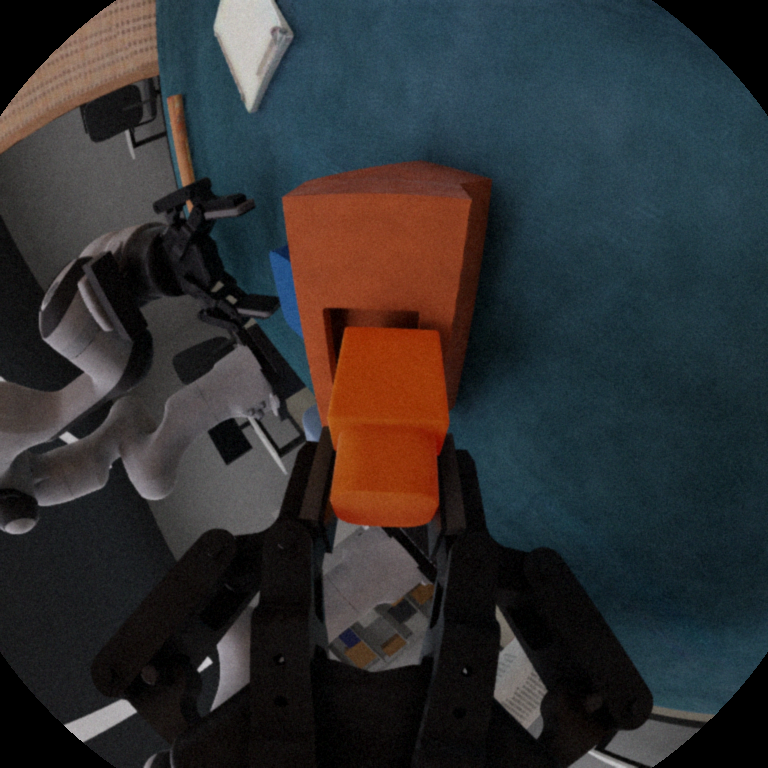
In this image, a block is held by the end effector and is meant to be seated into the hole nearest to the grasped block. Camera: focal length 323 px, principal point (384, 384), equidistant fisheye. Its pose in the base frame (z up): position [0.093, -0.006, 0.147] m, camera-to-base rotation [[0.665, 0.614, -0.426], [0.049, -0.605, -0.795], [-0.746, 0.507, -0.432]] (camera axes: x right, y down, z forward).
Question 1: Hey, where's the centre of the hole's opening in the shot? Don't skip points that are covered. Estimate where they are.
(372, 377)
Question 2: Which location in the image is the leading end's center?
(389, 389)
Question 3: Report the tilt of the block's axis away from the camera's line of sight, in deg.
49°
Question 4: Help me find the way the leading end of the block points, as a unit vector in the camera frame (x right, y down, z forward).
[0.04, -0.74, 0.67]
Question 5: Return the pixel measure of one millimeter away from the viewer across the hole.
1.7
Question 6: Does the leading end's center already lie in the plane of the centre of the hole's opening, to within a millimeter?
no
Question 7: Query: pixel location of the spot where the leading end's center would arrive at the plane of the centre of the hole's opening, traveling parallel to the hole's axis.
(389, 381)
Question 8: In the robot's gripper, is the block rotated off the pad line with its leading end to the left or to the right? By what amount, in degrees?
left, 1°
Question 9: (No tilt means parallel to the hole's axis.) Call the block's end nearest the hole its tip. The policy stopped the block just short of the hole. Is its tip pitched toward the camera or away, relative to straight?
Its tip is pitched toward the camera.
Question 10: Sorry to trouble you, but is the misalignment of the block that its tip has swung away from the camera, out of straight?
No
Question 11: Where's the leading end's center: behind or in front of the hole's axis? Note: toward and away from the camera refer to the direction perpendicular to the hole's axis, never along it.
behind
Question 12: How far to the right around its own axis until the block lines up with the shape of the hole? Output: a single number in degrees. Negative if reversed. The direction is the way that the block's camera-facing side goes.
-1
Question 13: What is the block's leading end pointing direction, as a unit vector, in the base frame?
[-0.71, -0.08, -0.70]
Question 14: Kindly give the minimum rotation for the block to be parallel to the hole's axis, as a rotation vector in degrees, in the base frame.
[-1, -1, 2]
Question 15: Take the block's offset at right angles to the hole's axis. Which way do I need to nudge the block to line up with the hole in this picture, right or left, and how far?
Left, 7.4 mm
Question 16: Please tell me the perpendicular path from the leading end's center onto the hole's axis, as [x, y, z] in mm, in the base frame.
[-5.4, 1.9, 5.0]
